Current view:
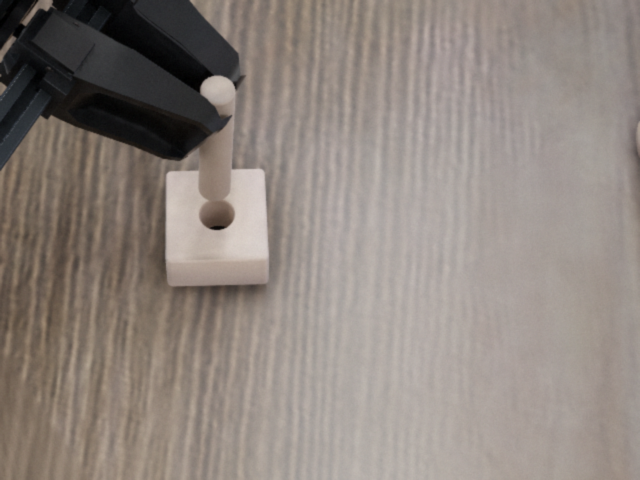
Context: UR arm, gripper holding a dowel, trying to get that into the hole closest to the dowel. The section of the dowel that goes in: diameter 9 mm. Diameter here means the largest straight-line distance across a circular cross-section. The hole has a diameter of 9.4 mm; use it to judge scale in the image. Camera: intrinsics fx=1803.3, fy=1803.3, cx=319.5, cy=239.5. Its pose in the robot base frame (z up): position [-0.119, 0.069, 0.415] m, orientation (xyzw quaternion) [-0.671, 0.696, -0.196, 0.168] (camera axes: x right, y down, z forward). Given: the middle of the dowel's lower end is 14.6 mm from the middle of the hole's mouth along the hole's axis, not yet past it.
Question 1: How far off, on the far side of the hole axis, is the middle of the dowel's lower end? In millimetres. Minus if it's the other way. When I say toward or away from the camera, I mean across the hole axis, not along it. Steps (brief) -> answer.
Bottom at (214, 187), hole at (216, 213)
Gap along the axis ≈ 14.6 mm
Pushed straight in, it lands at (215, 214)
Its miss has a component of 0.7 px towards the camera
Scale that way ≈ 3.04 px/mm
Offset = 0.7 / 3.04 = 0.2 mm
Answer: -0.2
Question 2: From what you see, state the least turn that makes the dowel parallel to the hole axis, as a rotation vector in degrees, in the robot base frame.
[-3, 2, 0]
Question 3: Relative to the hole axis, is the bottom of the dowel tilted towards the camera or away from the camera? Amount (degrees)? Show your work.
Bottom at (214, 187)
30 mm back along its center line: (218, 130)
If it were straight, that would be at (211, 127)
The difference has a component of 2.7 px towards the camera
At about 3.2 px/mm, that's 2.7 / 3.2 = 0.8 mm
Its upper end leans asin(0.8 / 30) = 2° that way, so its bottom points away from the camera
Answer: away, 2°
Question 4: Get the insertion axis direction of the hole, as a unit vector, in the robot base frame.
[0.00, 0.00, -1.00]
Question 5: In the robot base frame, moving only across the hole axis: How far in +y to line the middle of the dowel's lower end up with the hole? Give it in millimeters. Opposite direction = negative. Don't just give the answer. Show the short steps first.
Move right ≈ 0.4 mm, along [0.02, -1.00, 0.00]
Move away from the camera ≈ 0.2 mm, along [1.00, 0.02, 0.00]
y: 0.4 × -1.0 + 0.2 × 0.02 = -0.4 mm
Answer: -0.4
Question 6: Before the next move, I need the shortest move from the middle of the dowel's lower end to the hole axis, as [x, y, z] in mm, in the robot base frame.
[0.2, -0.4, 0.0]
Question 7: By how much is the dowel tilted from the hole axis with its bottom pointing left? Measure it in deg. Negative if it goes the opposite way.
+3
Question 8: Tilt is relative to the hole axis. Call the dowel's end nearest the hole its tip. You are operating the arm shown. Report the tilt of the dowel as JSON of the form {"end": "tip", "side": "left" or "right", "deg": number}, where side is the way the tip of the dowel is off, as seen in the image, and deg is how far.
{"end": "tip", "side": "left", "deg": 3}
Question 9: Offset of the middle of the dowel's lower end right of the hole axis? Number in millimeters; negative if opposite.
-0.4
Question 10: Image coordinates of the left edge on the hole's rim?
(199, 214)
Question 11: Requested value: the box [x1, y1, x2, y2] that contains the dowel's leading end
[198, 173, 230, 201]
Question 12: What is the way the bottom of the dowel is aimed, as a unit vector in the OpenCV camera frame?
[-0.08, 0.47, 0.88]
